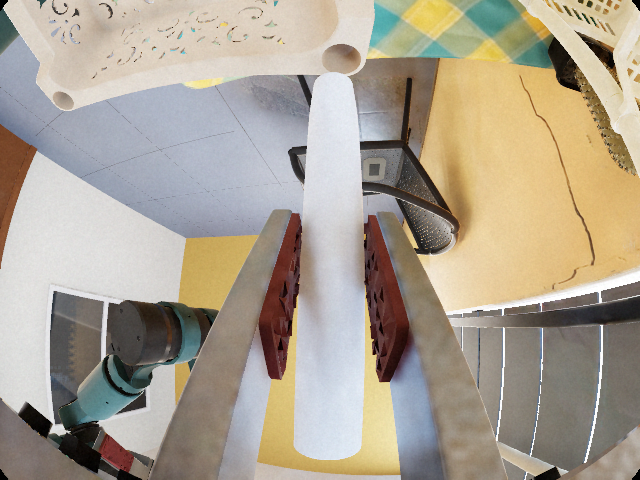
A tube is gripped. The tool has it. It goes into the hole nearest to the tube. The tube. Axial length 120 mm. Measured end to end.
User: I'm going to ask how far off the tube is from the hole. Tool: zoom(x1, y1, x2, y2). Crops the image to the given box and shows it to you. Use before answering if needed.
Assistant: zoom(230, 0, 460, 230)
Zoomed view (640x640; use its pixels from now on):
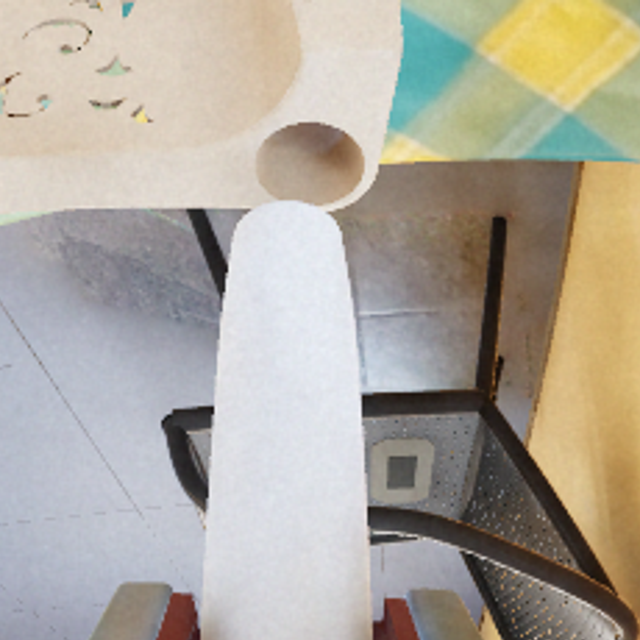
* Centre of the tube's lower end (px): (287, 239)
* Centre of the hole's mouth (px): (309, 165)
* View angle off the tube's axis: 40°
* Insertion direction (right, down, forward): [0.02, -0.95, 0.30]
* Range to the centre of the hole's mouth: 12.0 cm
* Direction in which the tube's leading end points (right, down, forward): [0.03, -0.95, 0.30]
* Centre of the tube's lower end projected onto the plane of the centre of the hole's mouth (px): (286, 185)
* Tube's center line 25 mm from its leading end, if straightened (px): (288, 370)
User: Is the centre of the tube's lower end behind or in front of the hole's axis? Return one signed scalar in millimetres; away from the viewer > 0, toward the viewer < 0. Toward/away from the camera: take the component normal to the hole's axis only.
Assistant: 4
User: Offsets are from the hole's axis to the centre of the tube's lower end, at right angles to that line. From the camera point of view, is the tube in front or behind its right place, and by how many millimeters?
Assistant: Behind, 4 mm
